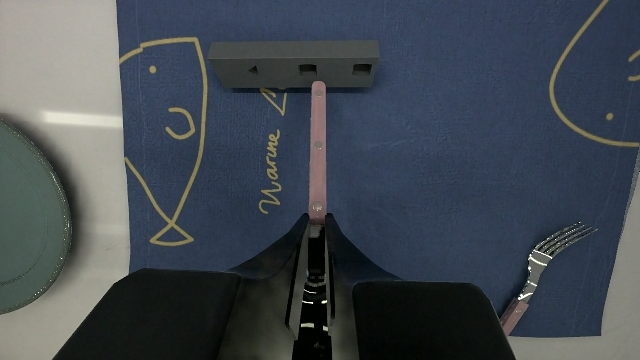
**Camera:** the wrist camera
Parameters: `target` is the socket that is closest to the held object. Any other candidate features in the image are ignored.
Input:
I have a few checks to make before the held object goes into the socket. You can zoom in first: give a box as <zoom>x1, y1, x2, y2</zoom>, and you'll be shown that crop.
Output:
<zoom>260, 30, 360, 130</zoom>
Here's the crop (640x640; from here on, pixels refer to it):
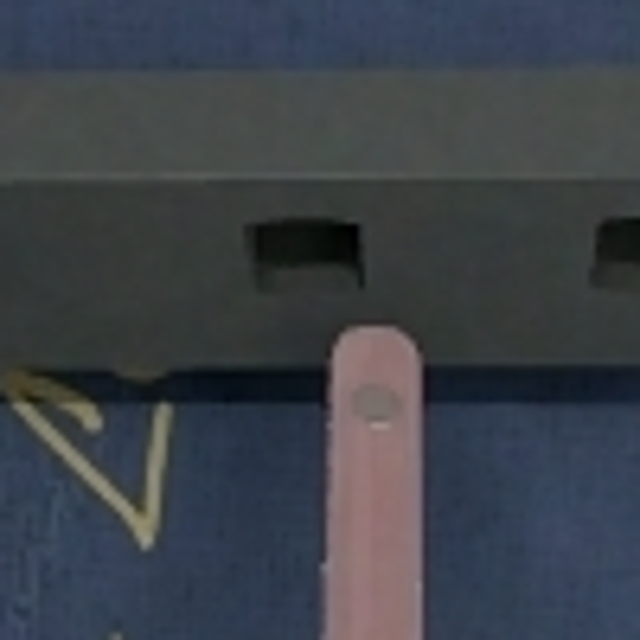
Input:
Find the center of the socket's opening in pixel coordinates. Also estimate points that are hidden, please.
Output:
x=305, y=257
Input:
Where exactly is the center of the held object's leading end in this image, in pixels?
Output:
x=374, y=344
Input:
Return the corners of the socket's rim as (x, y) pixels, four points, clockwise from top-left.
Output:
x=242, y=219, x=360, y=219, x=364, y=293, x=253, y=294
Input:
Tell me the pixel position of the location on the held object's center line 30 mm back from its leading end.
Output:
x=372, y=539
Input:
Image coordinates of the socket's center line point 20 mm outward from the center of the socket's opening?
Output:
x=299, y=375
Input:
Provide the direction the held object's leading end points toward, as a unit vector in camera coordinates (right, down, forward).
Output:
[0.01, -0.95, 0.31]
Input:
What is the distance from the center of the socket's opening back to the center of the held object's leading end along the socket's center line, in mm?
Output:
14.3 mm
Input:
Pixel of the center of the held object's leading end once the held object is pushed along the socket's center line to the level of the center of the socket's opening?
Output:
x=376, y=261
